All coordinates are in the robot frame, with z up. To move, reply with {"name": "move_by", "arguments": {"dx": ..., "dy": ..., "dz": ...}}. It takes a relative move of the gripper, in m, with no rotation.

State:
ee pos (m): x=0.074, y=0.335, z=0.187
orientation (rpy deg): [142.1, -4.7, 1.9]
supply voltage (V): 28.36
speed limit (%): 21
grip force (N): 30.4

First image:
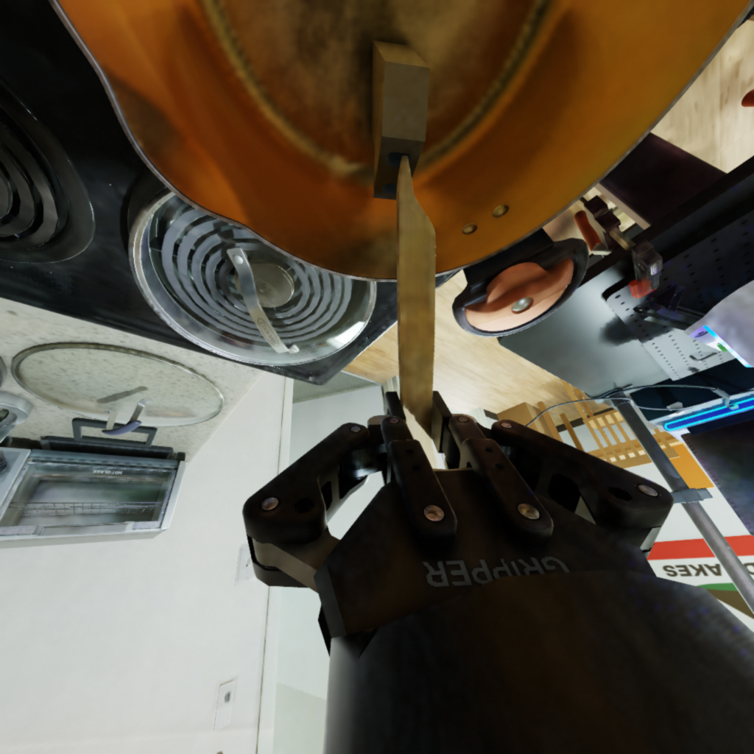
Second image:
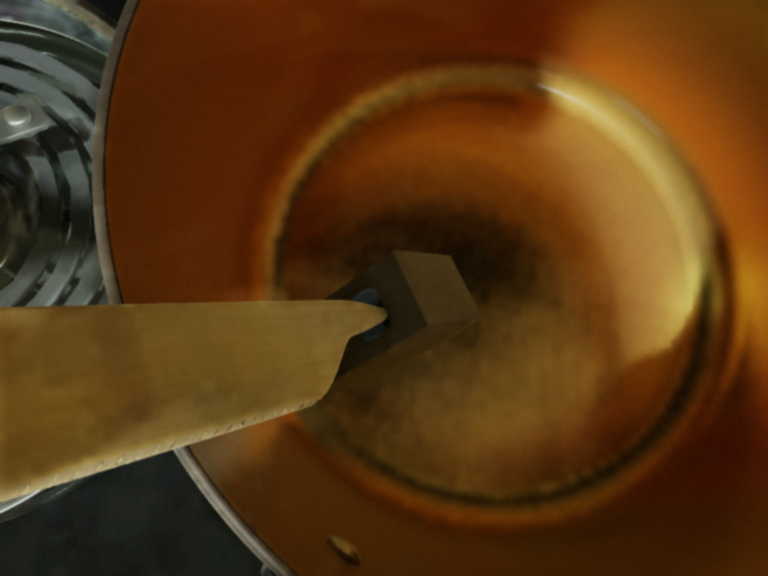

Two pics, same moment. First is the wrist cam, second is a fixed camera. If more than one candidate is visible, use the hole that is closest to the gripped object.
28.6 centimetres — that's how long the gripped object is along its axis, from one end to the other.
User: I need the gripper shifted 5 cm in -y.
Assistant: {"name": "move_by", "arguments": {"dx": 0.000, "dy": -0.050, "dz": 0.000}}
